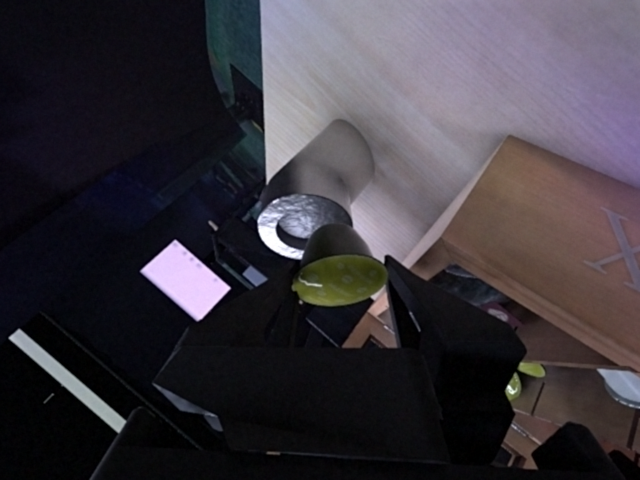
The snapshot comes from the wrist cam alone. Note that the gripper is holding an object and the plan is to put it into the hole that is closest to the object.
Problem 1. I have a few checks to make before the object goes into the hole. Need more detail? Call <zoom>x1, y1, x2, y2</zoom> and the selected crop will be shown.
<zoom>230, 130, 440, 340</zoom>
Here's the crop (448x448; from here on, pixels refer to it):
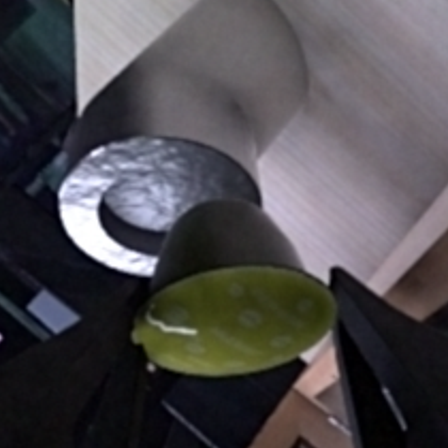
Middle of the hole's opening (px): (162, 217)
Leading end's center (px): (219, 228)
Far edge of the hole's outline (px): (164, 257)
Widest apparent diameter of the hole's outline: 130 px
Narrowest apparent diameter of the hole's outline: 88 px
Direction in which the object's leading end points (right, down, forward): [-0.08, -0.76, 0.65]
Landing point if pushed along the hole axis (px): (217, 188)
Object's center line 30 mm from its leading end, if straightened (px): (224, 313)
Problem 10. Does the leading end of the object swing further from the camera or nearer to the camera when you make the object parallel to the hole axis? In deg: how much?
0 degrees
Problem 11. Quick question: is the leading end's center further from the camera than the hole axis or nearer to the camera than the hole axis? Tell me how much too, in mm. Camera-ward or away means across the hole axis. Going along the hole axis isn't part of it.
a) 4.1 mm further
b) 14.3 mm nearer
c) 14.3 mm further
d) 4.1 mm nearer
b
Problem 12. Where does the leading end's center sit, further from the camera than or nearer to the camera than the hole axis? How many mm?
Nearer, 14.3 mm
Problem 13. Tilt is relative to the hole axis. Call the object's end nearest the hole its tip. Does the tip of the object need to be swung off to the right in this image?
Yes.
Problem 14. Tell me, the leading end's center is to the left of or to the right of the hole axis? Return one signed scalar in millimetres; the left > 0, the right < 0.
-18.8
